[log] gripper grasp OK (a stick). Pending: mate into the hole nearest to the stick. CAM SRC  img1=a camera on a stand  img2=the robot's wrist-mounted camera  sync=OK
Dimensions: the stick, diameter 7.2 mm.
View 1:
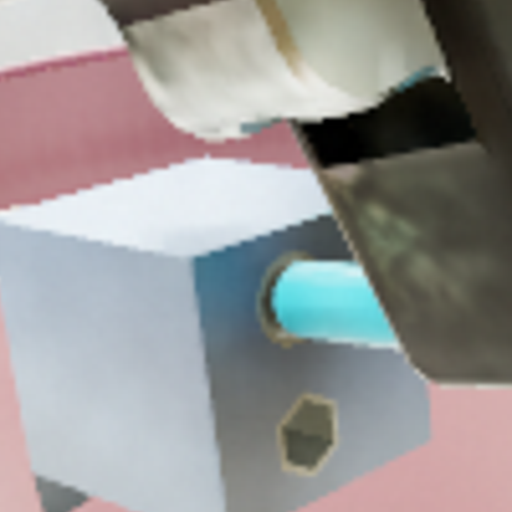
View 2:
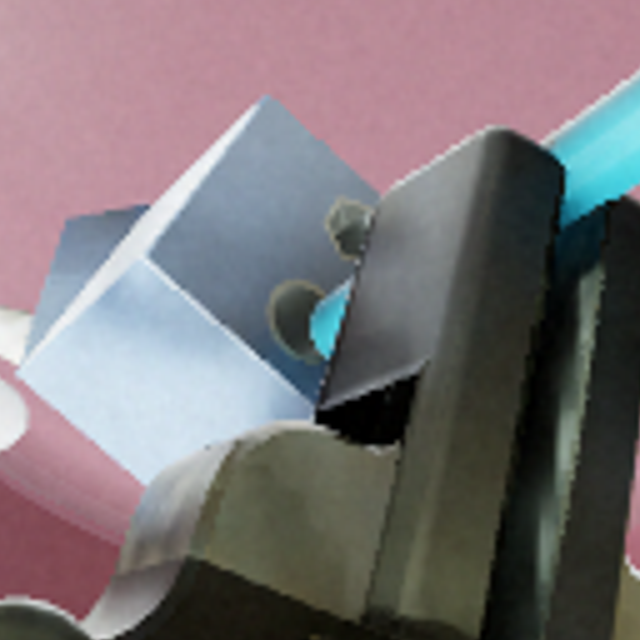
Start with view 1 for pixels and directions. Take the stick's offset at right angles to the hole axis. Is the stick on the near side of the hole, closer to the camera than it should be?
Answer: Yes
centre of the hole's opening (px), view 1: [292, 298]
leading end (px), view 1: [297, 298]
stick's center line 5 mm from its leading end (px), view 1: [334, 302]
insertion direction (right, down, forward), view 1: [-0.74, -0.15, 0.65]
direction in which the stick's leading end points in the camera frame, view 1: [-0.75, -0.08, 0.66]
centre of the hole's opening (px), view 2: [304, 320]
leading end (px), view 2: [336, 332]
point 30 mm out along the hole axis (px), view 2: [473, 195]
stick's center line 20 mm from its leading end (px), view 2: [442, 261]
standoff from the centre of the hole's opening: 0.0037 m
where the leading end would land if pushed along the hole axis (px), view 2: [317, 346]
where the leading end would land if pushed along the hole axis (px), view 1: [271, 293]
